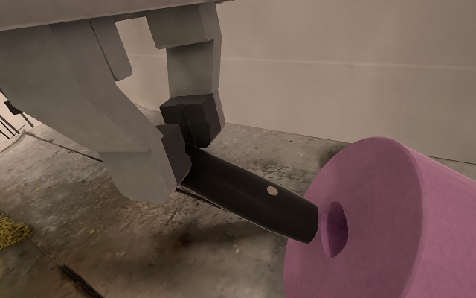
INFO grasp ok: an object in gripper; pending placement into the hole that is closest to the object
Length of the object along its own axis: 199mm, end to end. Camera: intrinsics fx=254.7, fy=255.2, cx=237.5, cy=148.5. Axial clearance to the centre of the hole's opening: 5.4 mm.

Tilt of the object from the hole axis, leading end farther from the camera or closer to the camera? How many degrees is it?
8° closer
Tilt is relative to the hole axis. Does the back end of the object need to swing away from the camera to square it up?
No
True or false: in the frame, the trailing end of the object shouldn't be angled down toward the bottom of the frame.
False
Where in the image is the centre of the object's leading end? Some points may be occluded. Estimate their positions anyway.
(315, 226)
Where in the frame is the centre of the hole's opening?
(332, 227)
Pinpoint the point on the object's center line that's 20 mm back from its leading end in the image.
(264, 201)
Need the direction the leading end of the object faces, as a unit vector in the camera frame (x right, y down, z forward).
[0.90, 0.44, -0.06]
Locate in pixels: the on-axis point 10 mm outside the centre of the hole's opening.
(307, 216)
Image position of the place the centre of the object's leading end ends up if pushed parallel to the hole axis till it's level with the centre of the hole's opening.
(329, 233)
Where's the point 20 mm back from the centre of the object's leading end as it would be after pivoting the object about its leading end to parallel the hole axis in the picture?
(264, 204)
